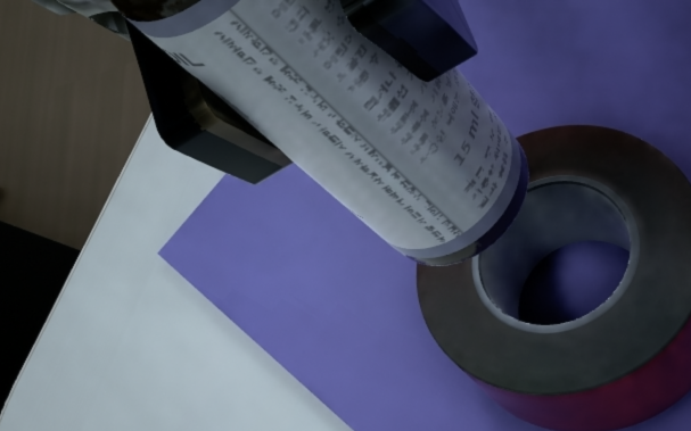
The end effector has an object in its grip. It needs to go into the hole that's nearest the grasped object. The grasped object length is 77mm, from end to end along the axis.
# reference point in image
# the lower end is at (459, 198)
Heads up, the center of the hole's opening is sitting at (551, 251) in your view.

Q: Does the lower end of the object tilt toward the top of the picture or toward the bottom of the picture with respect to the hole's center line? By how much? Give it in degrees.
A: down, 5 degrees

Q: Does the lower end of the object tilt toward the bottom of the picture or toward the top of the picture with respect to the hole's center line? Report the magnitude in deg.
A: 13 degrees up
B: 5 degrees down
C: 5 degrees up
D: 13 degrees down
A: B

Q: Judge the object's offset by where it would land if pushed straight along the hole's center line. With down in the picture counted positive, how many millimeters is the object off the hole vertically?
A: 6.3 mm

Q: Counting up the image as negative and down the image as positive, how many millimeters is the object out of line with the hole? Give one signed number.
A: +6.3 mm

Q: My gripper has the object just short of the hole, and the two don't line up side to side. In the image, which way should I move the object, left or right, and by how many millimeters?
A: Right, 5.1 mm

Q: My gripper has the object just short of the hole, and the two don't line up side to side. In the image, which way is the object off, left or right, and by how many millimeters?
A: Left, 5.1 mm

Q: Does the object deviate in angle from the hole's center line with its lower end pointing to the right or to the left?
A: right

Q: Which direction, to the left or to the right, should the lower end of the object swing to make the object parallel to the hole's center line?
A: left
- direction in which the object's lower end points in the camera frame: [0.54, 0.43, 0.72]
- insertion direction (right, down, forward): [0.39, 0.39, 0.83]

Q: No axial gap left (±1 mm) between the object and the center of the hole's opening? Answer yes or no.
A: no
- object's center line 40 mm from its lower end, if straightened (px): (346, 41)
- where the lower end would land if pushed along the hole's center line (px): (525, 289)
